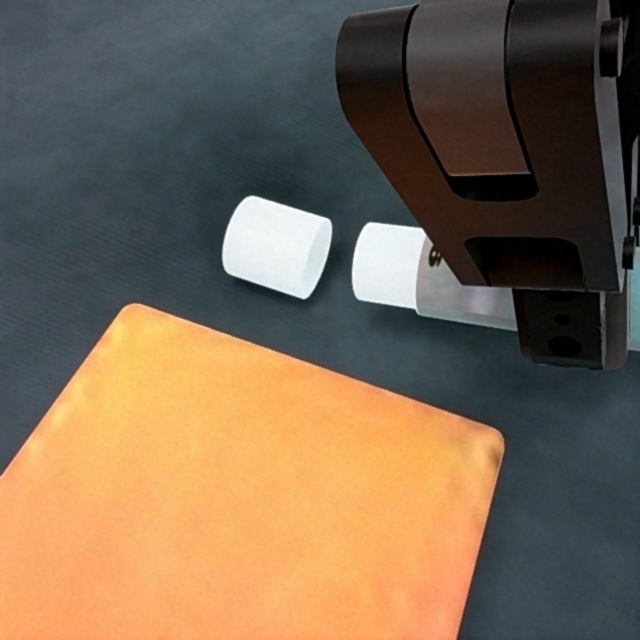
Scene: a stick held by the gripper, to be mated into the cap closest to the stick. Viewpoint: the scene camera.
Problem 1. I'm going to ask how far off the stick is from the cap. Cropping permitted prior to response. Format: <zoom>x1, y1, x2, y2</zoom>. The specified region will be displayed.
<zoom>240, 90, 460, 310</zoom>
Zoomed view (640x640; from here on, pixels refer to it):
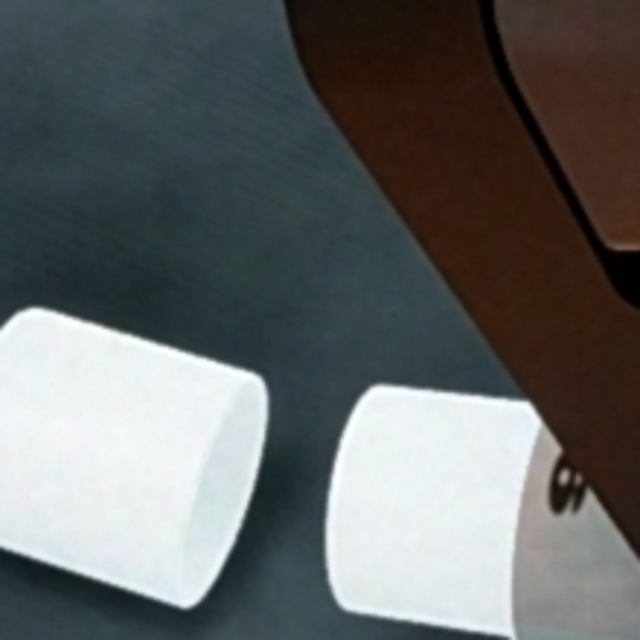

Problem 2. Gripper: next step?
Tilt the stick's rear end 9 degrees down in the image and 9 degrees away from the camera, pivoting on its leading end. Move the stick 3.5 mm down in the image and 11.9 mm away from the camera. Then push it straight in.

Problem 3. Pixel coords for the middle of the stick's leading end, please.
(365, 498)

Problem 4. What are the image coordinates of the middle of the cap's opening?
(223, 493)

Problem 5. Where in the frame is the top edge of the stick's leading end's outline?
(383, 386)

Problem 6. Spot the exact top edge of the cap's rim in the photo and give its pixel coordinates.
(255, 391)

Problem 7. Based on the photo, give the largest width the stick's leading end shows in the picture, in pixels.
227

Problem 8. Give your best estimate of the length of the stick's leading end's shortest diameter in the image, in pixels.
70

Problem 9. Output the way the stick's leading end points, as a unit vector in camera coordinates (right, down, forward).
[-0.92, -0.16, 0.36]

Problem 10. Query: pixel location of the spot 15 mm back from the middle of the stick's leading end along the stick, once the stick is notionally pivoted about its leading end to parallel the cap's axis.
(525, 549)

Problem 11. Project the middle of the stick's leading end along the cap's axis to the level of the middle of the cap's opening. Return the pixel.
(205, 447)

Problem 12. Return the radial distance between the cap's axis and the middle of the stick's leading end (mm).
12.5
